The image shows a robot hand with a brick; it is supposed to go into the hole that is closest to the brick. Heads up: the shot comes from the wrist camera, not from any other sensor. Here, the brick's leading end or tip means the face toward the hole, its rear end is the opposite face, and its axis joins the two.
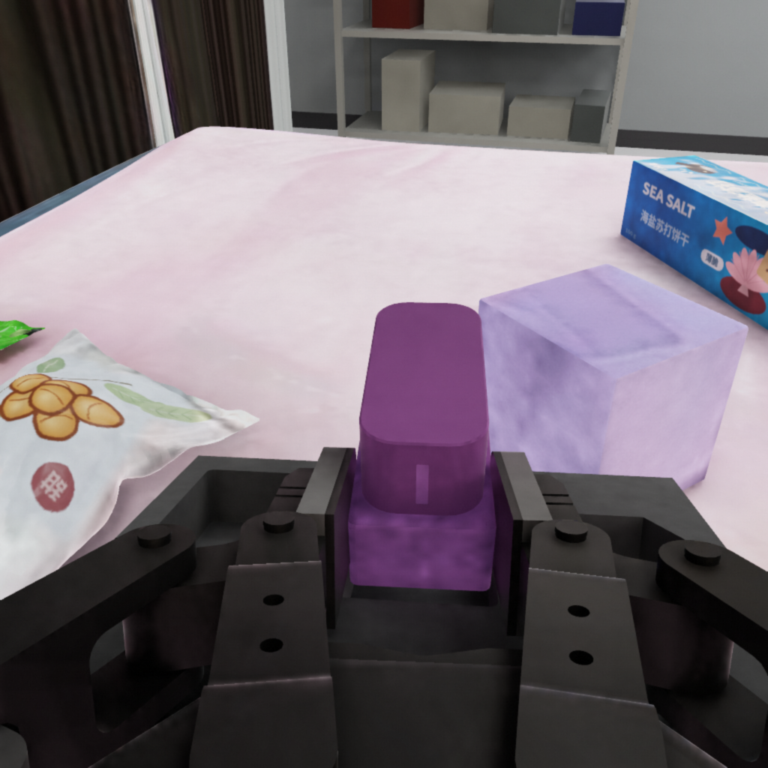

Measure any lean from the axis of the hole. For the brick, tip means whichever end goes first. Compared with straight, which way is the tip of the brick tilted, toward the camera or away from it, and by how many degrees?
Away from the camera, 19.8°
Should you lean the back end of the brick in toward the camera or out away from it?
away
